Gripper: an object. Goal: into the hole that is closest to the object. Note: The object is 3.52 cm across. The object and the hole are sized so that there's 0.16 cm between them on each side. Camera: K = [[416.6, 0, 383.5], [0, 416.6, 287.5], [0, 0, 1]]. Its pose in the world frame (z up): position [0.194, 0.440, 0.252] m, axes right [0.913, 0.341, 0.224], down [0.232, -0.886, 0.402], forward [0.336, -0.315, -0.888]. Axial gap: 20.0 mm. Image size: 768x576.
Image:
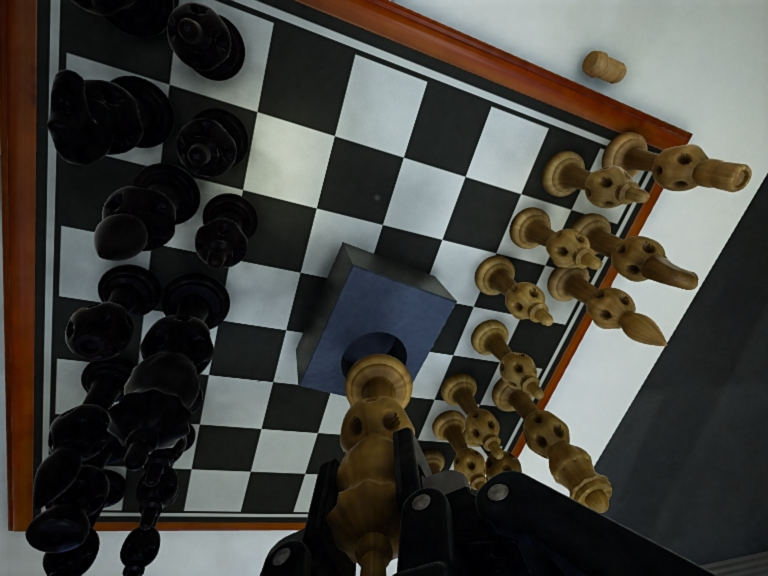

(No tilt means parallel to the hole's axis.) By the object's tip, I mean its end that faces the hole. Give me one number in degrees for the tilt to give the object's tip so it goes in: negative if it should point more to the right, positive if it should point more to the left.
+8°
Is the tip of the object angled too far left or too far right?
Too far right
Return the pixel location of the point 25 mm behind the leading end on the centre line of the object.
[378, 406]
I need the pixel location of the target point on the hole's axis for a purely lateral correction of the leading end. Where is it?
[382, 382]
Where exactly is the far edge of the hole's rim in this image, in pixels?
[383, 386]
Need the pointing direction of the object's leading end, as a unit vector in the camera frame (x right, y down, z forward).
[0.00, -0.19, 0.98]
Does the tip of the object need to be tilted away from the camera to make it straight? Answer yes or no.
no
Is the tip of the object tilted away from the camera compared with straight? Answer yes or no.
yes
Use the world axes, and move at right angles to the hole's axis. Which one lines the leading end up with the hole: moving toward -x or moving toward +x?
+x
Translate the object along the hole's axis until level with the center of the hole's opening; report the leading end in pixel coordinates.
[371, 363]
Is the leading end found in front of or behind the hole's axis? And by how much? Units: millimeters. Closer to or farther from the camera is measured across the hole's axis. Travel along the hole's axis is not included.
0.3 mm behind
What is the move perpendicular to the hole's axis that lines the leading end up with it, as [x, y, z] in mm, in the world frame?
[1.5, 1.4, 0.0]
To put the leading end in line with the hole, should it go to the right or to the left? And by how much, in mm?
2.0 mm right
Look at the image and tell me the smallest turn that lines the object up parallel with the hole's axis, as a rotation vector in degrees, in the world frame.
[9, 16, 0]
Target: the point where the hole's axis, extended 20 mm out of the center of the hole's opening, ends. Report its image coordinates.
[382, 382]
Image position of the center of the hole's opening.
[374, 361]
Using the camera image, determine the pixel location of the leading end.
[378, 384]
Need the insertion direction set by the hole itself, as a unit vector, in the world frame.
[0.00, 0.00, -1.00]
